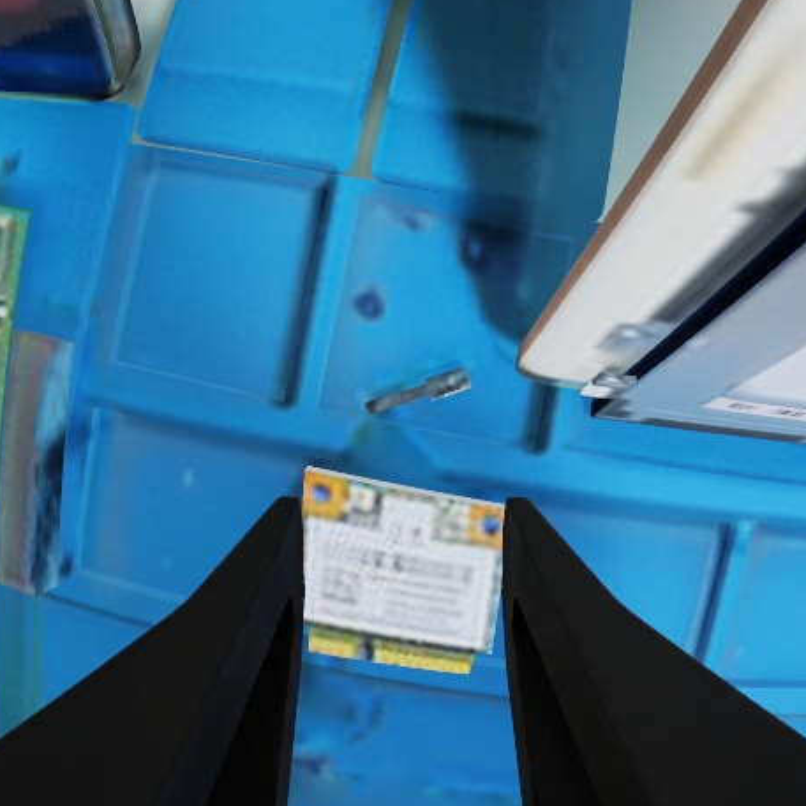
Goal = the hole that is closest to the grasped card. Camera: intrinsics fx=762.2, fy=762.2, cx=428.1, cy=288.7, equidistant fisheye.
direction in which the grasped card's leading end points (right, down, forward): [-0.02, 0.04, 1.00]
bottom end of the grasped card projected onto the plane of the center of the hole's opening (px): (399, 563)
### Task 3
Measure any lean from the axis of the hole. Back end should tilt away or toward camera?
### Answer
toward
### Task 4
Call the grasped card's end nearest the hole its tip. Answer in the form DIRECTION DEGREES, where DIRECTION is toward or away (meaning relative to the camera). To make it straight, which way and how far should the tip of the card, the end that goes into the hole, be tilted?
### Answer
away 3
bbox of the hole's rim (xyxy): [72, 405, 731, 685]
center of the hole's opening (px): (396, 565)
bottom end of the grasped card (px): (398, 572)
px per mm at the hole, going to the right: 6.2
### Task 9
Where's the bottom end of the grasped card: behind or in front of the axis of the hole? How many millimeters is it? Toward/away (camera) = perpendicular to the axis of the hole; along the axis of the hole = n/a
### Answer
in front, 0.3 mm
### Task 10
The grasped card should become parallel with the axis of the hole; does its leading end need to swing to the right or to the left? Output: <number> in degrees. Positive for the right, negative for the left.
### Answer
1
